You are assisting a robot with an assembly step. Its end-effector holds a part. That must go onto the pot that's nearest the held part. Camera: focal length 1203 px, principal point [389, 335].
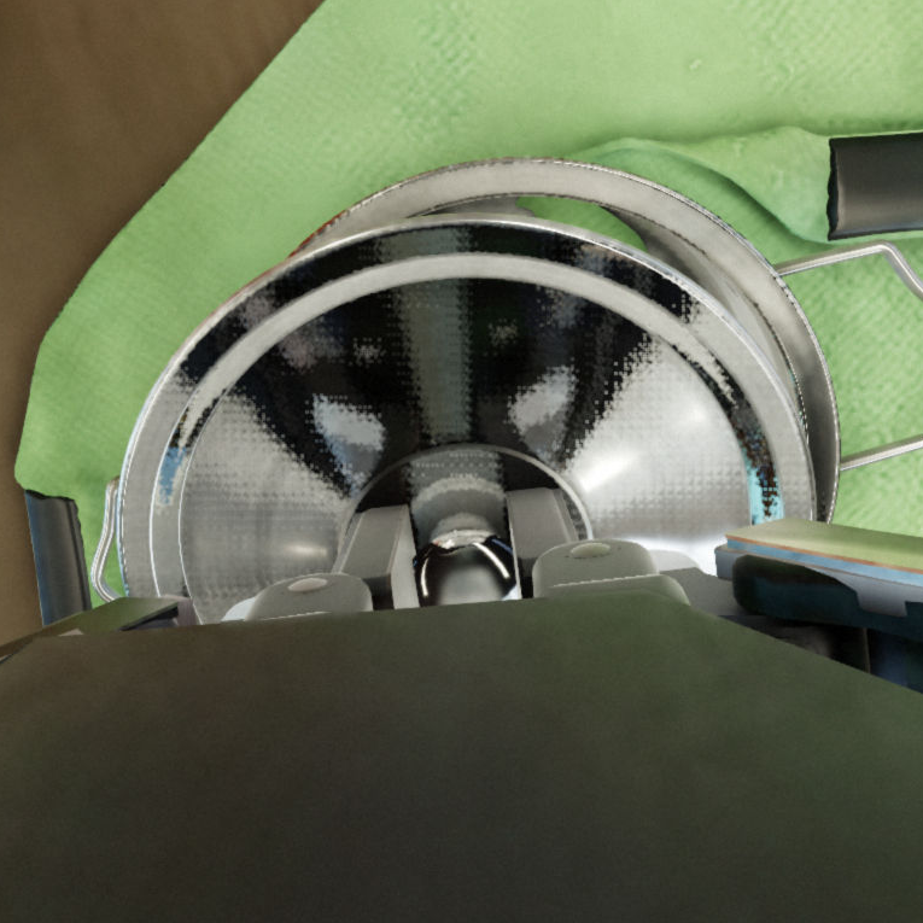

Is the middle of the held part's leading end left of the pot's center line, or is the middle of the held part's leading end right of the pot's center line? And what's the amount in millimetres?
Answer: 10.2 mm left
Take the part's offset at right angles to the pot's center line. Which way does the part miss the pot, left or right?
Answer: left
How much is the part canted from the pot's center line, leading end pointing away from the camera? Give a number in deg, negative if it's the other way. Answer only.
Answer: -8
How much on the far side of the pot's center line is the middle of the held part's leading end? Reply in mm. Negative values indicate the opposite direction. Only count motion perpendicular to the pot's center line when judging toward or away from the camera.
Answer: +0.2
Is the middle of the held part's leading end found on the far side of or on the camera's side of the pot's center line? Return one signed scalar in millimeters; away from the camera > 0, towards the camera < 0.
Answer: +0.2
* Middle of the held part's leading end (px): [464, 542]
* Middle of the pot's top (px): [521, 477]
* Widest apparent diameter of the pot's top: 638 px
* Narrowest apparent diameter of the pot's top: 601 px
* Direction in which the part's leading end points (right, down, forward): [0.00, -0.38, 0.92]
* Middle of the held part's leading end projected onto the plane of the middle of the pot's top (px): [457, 491]
